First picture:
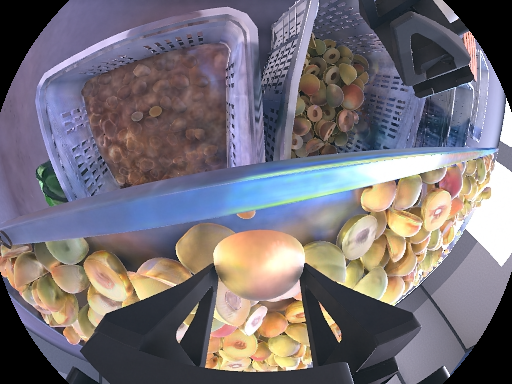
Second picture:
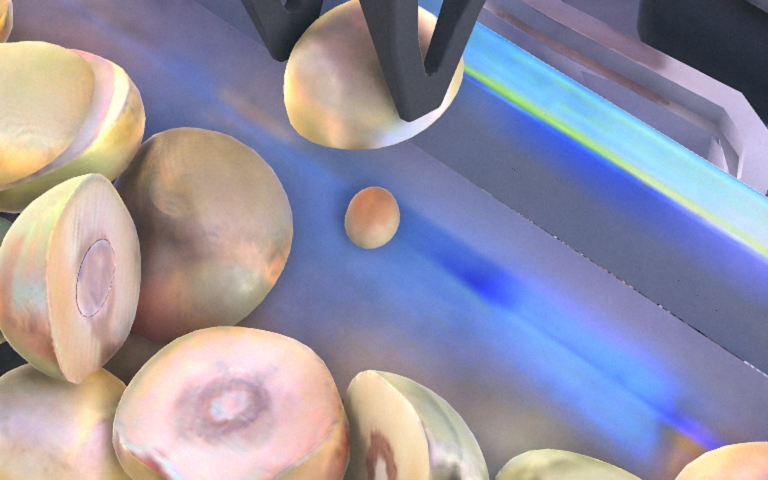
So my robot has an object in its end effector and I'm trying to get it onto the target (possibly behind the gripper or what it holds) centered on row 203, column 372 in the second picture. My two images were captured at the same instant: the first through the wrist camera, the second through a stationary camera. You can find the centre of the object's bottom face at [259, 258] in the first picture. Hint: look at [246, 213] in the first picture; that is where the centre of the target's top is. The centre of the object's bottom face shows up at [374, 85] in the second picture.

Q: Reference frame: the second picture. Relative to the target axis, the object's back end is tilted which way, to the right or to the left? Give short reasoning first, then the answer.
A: Leading end at [374, 85]
20 mm back along its center line: [358, 37]
If it were straight, that would be at [374, 40]
The difference has a component of 16.0 px to the left
At about 3.38 px/mm, that's 16.0 / 3.38 = 4.7 mm
Its back end leans asin(4.7 / 20) = 14° that way, so its leading end points to the right
So: left

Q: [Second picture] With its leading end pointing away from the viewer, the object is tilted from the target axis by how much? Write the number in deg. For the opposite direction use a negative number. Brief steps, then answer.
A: Leading end at [374, 85]
20 mm back along its center line: [358, 37]
If it were straight, that would be at [374, 40]
The difference has a component of 5.1 px away from the viewer
At about 2.51 px/mm, that's 5.1 / 2.51 = 2.0 mm
Its back end leans asin(2.0 / 20) = 6° that way, so its leading end points toward the viewer
So: -6

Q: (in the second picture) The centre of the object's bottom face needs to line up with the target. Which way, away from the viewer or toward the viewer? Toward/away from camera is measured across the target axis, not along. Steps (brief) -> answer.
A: The second picture: leading end at [374, 85], target at [372, 203]
The first picture: leading end at [259, 258], target at [246, 213]
Let g be the gap along the axis, d the offset away from the second picture's camera, and s the offset to the right in the second picture
s ≈ 1.4 mm
In the second picture it looks 35.8 mm out along the axis: 0.61 g + 0.79 d = 35.8
In the first picture it looks 29.2 mm out along the axis: 0.63 g - 0.66 d - 0.41 s = 29.2
Solving: g = 52.4 mm, d = 4.9 mm
So: toward
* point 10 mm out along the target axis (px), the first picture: [248, 221]
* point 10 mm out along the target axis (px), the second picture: [371, 184]
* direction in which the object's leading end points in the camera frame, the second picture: [0.24, 0.65, 0.72]
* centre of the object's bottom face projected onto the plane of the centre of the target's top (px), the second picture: [376, 191]
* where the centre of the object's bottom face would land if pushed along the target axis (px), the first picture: [243, 209]
